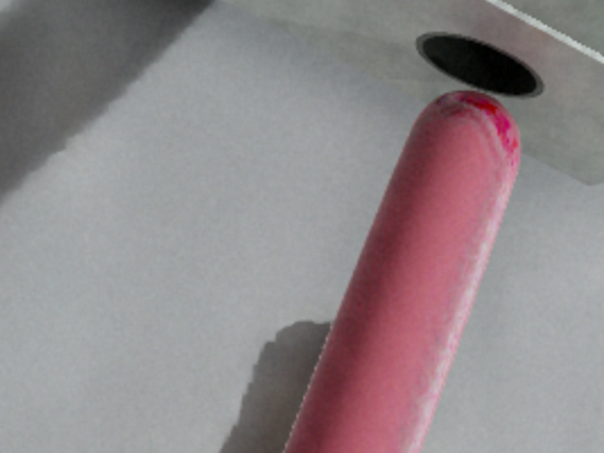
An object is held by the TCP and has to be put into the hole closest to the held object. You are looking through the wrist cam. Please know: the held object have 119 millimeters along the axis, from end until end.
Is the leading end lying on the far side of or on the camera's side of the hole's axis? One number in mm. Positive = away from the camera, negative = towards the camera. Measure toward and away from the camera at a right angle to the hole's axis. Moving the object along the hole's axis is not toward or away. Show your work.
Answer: Leading end at (483, 97), hole at (479, 66)
Gap along the axis ≈ 2.7 mm
Pushed straight in, it lands at (490, 76)
Its miss has a component of 5.9 px away from the camera
Scale that way ≈ 3.3 px/mm
Offset = 5.9 / 3.3 = 1.8 mm
=> +1.8

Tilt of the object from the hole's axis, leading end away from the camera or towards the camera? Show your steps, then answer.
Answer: Leading end at (483, 97)
30 mm back along its center line: (394, 339)
If it were straight, that would be at (393, 340)
The difference has a component of 1.5 px towards the camera
At about 1.53 px/mm, that's 1.5 / 1.53 = 1.0 mm
Its tail end leans asin(1.0 / 30) = 2° that way, so its leading end points away from the camera
=> away
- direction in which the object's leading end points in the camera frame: [0.36, -0.87, 0.34]
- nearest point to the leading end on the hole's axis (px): (471, 86)
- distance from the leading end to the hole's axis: 2.5 mm
